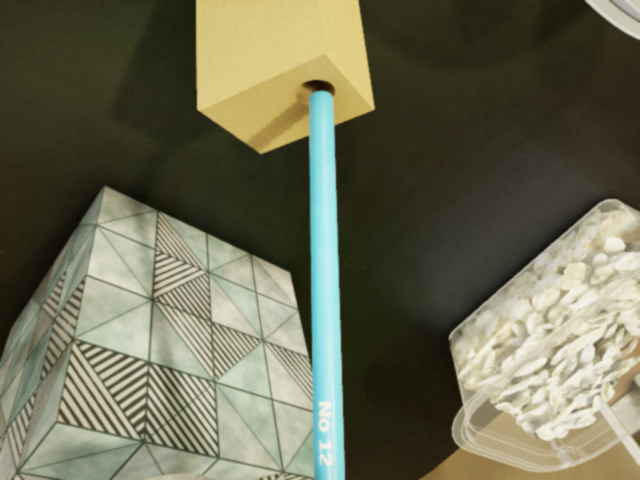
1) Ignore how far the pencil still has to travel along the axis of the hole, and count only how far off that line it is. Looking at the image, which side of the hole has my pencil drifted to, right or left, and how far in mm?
Right, 1.8 mm
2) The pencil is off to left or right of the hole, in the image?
Right
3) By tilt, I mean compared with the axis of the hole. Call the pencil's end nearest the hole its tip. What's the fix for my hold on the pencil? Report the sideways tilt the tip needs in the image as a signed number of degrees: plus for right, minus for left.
-4°
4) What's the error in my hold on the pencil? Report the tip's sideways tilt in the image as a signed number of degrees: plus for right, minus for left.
4°
